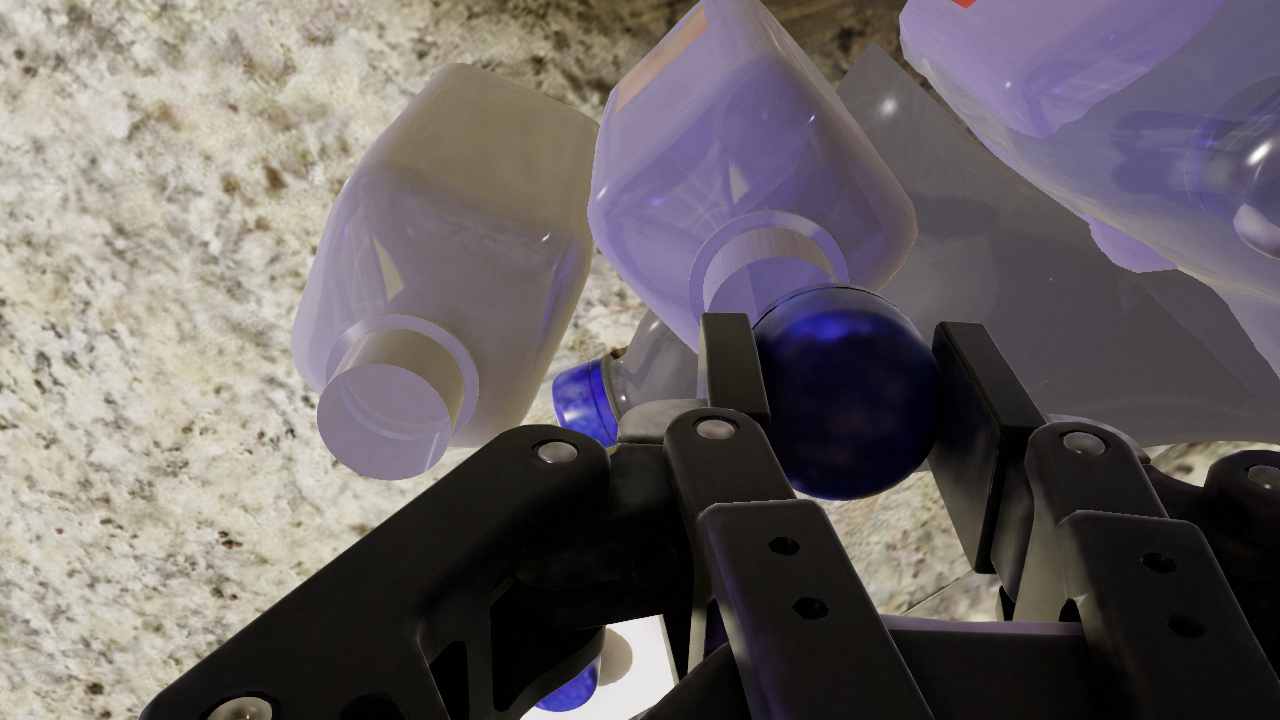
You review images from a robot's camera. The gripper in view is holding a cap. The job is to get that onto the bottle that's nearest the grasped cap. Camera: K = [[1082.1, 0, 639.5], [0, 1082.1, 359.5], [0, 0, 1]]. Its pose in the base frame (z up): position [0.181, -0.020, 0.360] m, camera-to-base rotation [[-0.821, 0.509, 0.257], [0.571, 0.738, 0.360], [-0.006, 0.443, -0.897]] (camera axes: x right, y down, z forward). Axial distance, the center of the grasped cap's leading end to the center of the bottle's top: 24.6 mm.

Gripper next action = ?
Tilt the cap's back end 8 degrees farther from the camera, pivoting on its leading end. Shift the cap 5.9 mm left. Then push it straight on.

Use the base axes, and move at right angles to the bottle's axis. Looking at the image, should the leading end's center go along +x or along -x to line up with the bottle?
+x

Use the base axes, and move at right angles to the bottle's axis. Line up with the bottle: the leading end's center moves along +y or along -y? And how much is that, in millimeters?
-y, 1.4 mm

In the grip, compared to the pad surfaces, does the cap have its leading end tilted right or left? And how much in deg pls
0 degrees

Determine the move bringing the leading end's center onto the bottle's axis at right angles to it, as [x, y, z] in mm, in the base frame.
[5.7, -1.4, 0.0]

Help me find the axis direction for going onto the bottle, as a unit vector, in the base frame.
[0.00, 0.00, -1.00]
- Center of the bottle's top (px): (777, 323)
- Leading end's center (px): (828, 373)
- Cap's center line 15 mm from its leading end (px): (842, 405)
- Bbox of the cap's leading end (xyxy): [733, 281, 923, 461]
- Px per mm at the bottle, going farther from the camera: 4.9
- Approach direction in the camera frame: [0.01, -0.44, 0.90]
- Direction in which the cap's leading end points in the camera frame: [0.02, -0.31, 0.95]
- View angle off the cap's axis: 20 degrees
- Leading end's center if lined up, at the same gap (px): (793, 385)
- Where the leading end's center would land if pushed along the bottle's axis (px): (808, 312)
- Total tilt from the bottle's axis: 8 degrees
